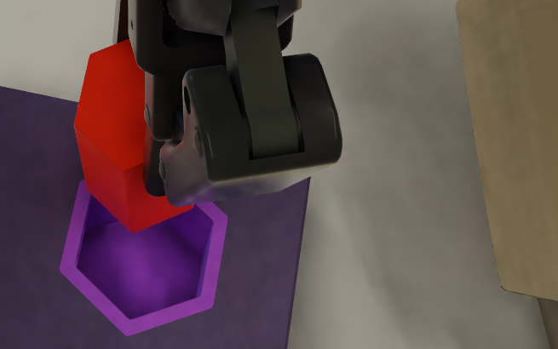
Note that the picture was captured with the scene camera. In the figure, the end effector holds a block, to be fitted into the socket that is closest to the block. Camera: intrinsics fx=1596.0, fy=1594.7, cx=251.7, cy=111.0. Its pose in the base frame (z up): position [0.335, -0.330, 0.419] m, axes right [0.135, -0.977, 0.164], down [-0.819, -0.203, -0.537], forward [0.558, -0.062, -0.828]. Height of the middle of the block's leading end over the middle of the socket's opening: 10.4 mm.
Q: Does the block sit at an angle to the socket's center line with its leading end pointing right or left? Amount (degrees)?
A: 8° right
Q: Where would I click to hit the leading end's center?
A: (146, 166)
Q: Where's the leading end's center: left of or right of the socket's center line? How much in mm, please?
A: 4.3 mm left
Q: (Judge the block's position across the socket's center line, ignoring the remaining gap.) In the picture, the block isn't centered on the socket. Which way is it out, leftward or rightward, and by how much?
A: Leftward, 4.3 mm
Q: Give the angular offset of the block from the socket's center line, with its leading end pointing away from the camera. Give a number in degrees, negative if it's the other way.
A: 6
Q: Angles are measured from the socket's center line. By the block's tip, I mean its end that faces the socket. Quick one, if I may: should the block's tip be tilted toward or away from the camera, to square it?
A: Toward
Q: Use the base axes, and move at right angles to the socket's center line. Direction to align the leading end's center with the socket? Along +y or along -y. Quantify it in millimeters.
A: 4.0 mm -y
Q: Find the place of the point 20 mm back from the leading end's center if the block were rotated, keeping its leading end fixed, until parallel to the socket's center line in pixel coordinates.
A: (154, 128)
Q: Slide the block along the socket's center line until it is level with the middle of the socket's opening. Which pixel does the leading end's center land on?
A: (142, 184)
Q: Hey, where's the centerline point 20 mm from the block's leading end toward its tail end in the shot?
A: (142, 133)
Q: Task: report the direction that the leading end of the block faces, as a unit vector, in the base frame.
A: [0.10, -0.15, -0.98]
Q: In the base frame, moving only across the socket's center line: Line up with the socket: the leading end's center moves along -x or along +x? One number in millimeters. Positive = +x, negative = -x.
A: -18.2
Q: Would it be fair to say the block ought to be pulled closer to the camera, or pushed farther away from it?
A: pulled
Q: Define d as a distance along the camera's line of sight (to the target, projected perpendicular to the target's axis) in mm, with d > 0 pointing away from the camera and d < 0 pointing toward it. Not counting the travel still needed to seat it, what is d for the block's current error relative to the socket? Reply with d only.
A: 18.1
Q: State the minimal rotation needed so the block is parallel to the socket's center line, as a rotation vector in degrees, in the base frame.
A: [8, 6, 0]
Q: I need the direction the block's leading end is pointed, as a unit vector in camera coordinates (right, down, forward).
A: [-0.01, 0.47, 0.88]
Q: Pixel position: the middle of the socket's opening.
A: (145, 243)
